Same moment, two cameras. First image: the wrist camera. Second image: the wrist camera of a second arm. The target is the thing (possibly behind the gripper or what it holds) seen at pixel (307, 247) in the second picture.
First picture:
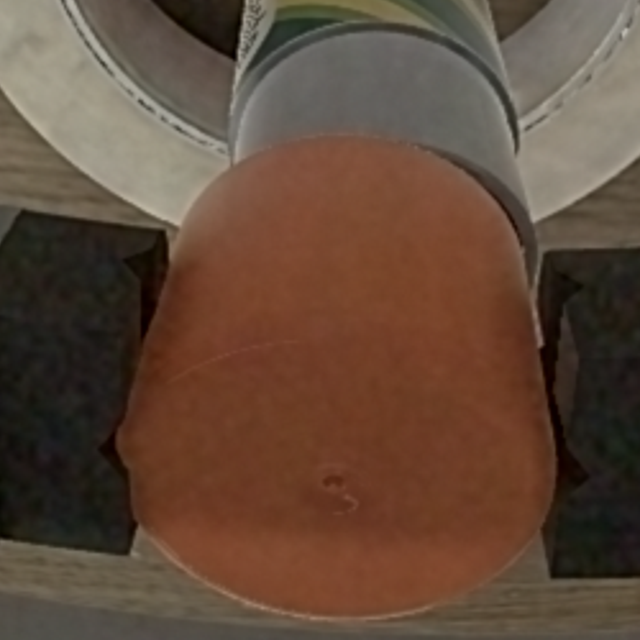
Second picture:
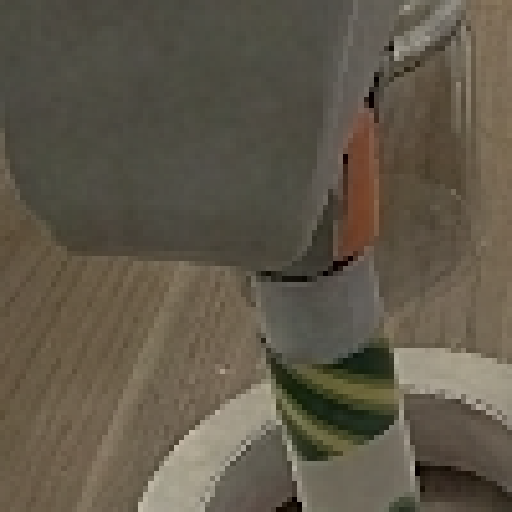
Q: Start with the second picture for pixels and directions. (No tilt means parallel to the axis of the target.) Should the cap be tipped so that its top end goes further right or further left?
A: left
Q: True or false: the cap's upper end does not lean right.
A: false
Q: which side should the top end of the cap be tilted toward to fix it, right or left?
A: left
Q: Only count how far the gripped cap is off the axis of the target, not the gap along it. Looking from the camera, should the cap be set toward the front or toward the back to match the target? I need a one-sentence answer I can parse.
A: It should be set toward the front.
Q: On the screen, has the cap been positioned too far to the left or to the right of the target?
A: It has been positioned too far to the right.
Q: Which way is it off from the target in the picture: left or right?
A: Right
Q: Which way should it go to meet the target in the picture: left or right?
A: Left
